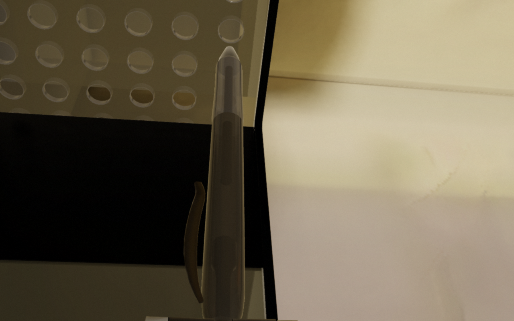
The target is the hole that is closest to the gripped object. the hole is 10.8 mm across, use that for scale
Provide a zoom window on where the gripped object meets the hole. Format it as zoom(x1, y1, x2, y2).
zoom(180, 0, 290, 110)
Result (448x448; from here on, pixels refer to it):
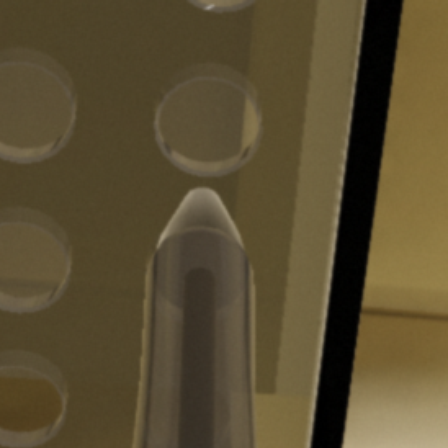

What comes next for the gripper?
It's lined up and straight, so guide it straight in.
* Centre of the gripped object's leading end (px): (202, 199)
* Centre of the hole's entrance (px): (208, 127)
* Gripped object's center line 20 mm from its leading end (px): (199, 296)
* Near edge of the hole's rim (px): (208, 80)
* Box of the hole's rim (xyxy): [158, 81, 258, 172]
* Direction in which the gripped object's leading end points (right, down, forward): [-0.03, -0.64, 0.77]
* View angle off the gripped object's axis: 27.4°
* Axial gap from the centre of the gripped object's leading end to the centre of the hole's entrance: 16 mm
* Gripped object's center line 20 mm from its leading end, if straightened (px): (201, 301)
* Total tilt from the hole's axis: 1.7°
